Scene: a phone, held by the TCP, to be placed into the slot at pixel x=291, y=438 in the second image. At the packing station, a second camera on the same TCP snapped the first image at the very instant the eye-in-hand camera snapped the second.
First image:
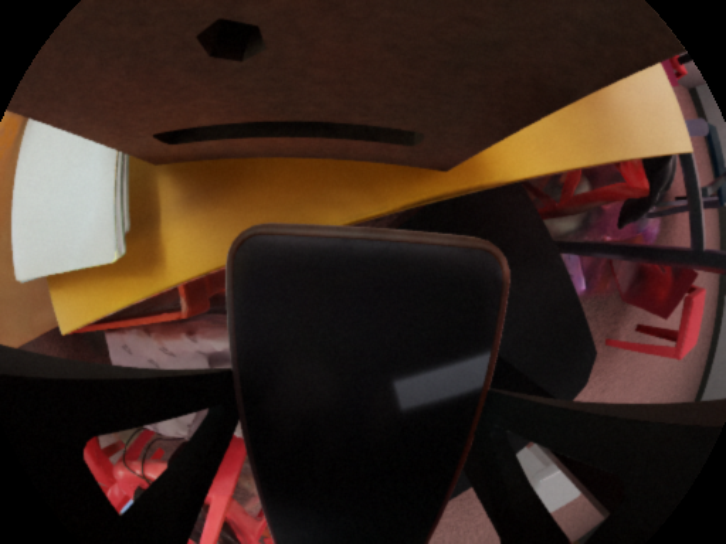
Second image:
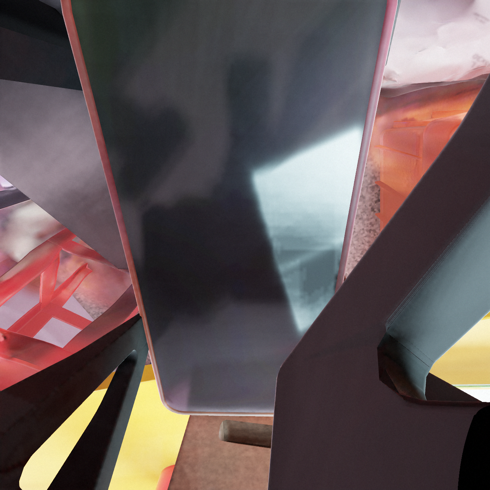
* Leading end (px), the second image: (239, 409)
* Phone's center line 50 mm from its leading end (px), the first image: (360, 401)
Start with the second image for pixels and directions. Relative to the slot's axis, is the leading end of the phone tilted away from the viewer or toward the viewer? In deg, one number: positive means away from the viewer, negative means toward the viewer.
-1
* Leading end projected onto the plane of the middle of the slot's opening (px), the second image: (240, 438)
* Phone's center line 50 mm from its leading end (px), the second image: (238, 336)
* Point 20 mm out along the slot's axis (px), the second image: (293, 417)
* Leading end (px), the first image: (373, 227)
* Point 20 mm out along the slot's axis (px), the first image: (269, 199)
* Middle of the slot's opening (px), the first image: (277, 129)
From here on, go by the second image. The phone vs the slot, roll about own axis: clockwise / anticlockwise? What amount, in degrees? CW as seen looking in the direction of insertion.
Anticlockwise, 6°
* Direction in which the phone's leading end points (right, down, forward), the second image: [0.01, 0.90, 0.43]
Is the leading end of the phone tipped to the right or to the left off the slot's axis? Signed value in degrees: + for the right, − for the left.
0
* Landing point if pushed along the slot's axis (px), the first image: (379, 130)
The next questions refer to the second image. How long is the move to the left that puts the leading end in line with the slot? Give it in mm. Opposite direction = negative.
-28
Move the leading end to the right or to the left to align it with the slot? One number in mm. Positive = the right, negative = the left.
28
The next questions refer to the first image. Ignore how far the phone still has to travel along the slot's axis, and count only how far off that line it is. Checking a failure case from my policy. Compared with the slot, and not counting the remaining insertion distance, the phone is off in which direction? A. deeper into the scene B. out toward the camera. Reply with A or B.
B
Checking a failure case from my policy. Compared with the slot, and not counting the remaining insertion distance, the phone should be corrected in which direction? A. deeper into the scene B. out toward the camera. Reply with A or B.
A
